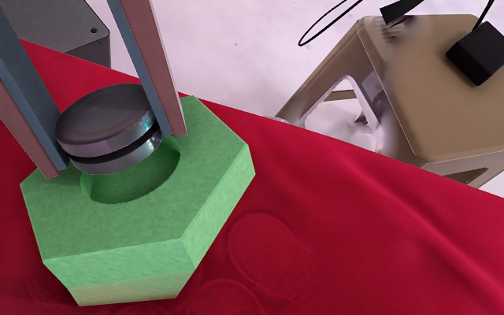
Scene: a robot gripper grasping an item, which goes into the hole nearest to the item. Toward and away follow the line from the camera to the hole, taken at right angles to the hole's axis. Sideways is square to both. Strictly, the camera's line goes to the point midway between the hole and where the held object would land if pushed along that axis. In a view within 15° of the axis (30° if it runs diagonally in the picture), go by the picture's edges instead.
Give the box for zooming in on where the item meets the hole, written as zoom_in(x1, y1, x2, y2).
zoom_in(40, 80, 220, 260)
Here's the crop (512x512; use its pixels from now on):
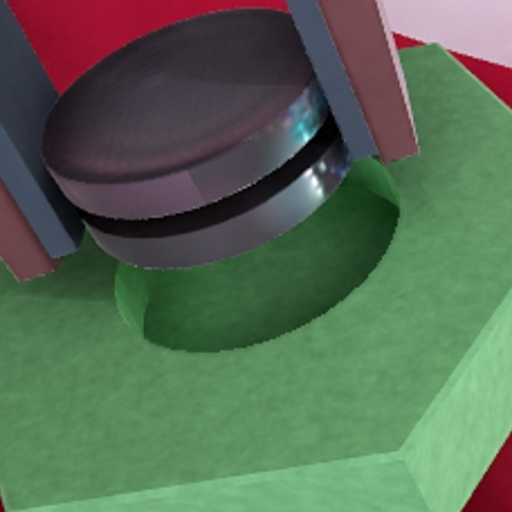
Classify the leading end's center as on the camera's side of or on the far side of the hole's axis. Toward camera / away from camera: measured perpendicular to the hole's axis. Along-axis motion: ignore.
Far side
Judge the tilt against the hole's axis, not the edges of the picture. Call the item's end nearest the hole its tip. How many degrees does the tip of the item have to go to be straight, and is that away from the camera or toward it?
2.1°, away from the camera
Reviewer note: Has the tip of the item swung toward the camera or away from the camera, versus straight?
The tip has swung 2.1° toward the camera.
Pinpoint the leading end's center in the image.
[227, 173]
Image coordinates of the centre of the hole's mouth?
[257, 238]
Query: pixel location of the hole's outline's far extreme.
[218, 164]
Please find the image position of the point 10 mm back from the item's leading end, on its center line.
[191, 107]
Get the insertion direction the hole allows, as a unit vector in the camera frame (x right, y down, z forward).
[0.18, 0.71, 0.68]
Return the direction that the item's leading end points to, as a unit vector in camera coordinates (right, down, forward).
[0.20, 0.73, 0.65]
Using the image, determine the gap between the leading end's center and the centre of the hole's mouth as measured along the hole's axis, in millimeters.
6.8 mm
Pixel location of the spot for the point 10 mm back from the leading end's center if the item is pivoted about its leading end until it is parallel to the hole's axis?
[192, 109]
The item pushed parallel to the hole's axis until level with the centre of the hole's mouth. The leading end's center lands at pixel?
[248, 214]
